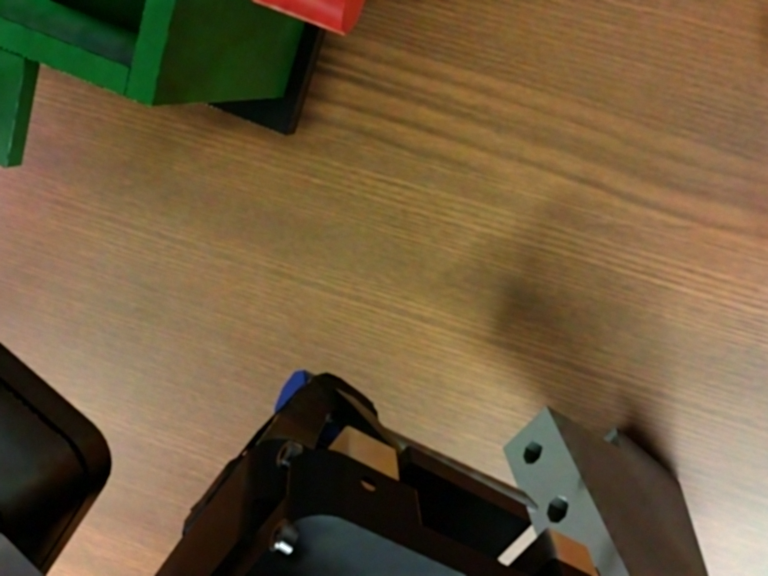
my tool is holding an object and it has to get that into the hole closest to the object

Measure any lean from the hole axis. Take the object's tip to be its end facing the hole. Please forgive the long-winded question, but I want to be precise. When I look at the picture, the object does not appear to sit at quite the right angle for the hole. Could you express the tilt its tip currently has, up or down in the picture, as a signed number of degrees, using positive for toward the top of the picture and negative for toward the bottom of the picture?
+2°

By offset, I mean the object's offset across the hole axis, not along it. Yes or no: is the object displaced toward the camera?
Yes

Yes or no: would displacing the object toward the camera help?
No

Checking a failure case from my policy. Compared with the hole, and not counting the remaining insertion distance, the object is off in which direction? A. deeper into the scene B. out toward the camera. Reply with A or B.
B

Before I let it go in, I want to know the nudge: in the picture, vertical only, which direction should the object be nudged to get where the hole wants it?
Up

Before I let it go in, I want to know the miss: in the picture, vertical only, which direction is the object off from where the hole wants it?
Down

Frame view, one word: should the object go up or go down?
up

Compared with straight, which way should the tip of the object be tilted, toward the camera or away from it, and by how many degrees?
Away from the camera, 3°
